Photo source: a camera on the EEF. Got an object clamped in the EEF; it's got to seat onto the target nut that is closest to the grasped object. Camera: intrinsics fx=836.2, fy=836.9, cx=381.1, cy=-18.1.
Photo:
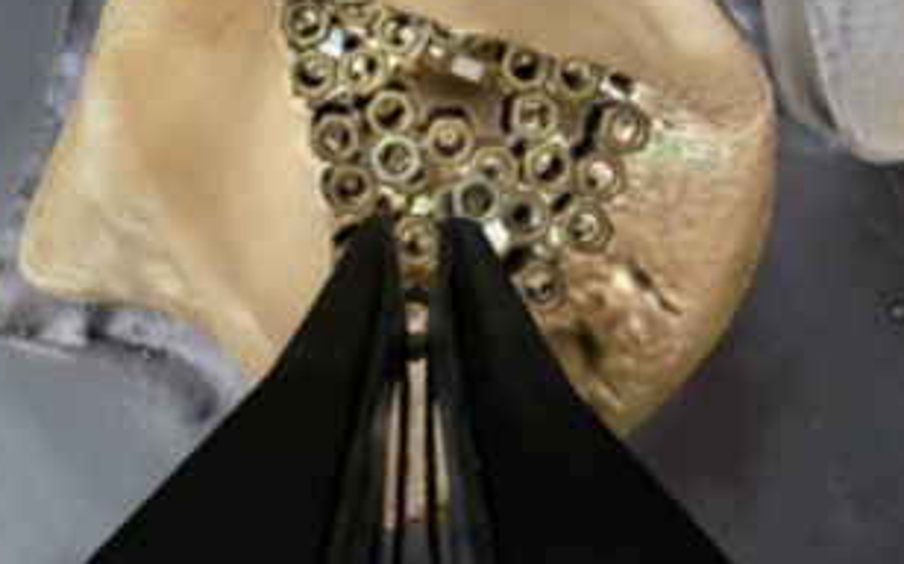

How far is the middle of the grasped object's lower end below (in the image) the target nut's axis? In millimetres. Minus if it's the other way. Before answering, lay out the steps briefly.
Leading end at [413, 313], target nut at [416, 242]
Gap along the axis ≈ 34.7 mm
Pushed straight on, it lands at [416, 256]
Its miss has a component of 14.7 px toward the bottom of the picture
Scale that way ≈ 6.34 px/mm
Offset = 14.7 / 6.34 = 2.3 mm
Final answer: 2.3

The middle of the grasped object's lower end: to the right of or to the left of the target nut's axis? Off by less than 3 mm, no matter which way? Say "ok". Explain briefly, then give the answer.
Leading end at [413, 313], target nut at [416, 242]
Gap along the axis ≈ 34.7 mm
Pushed straight on, it lands at [416, 256]
Its miss has a component of 0.6 px left
Scale that way ≈ 6.14 px/mm
Offset = 0.6 / 6.14 = 0.1 mm
Final answer: ok
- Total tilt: 5°
